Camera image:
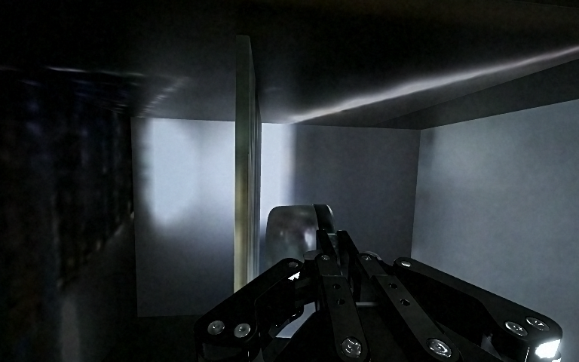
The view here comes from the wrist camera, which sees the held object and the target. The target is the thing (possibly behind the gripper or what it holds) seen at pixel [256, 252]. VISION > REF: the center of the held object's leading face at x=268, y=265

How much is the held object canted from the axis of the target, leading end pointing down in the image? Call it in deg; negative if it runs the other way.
-1

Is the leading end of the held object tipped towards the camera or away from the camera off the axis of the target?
Away

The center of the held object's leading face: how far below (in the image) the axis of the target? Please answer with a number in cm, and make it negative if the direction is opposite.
1.24

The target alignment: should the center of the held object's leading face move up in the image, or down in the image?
Up

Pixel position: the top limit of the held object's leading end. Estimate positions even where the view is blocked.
x=269, y=212

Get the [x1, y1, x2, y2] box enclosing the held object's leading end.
[262, 211, 271, 329]

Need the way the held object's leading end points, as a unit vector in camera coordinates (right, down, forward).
[-1.00, -0.01, -0.02]

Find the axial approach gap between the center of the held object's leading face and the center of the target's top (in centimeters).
1.17

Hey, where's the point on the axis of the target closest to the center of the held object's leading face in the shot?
x=268, y=252

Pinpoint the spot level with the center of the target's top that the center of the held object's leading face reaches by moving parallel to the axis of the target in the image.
x=256, y=265

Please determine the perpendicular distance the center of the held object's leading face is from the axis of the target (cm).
1.24
